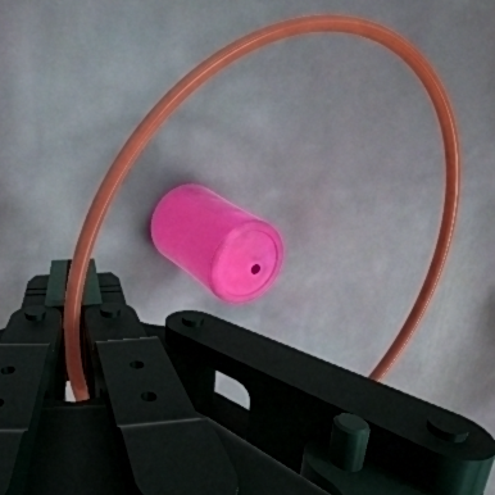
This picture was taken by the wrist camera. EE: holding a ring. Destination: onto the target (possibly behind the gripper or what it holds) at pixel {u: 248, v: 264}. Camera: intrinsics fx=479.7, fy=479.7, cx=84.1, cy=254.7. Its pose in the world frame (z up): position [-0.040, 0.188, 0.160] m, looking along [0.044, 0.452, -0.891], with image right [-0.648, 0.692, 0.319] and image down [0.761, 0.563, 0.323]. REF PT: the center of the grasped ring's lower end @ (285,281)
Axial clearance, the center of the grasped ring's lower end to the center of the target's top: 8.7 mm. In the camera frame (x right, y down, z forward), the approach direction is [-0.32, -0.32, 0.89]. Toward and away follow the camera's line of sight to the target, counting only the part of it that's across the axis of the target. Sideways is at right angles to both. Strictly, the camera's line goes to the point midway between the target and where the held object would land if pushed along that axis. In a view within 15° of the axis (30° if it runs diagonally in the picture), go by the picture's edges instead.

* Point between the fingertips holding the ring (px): (74,295)
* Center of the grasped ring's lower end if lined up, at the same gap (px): (266,274)
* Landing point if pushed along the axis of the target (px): (266,271)
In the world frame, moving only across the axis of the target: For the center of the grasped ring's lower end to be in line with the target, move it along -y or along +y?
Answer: -y
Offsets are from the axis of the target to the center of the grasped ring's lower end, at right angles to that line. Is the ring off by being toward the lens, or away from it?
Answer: Away from the lens, 8.1 mm.
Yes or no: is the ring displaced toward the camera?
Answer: No
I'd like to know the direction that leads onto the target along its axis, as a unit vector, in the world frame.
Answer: [0.00, 0.00, -1.00]
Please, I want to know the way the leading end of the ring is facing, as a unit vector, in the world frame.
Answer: [0.05, -0.07, -1.00]
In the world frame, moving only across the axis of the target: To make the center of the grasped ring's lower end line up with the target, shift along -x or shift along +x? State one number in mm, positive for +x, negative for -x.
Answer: 2.5
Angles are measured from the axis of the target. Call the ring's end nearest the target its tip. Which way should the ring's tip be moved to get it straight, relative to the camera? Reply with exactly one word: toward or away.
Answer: away
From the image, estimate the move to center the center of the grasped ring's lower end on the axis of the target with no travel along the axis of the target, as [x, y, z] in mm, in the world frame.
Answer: [2.5, -7.8, 0.0]
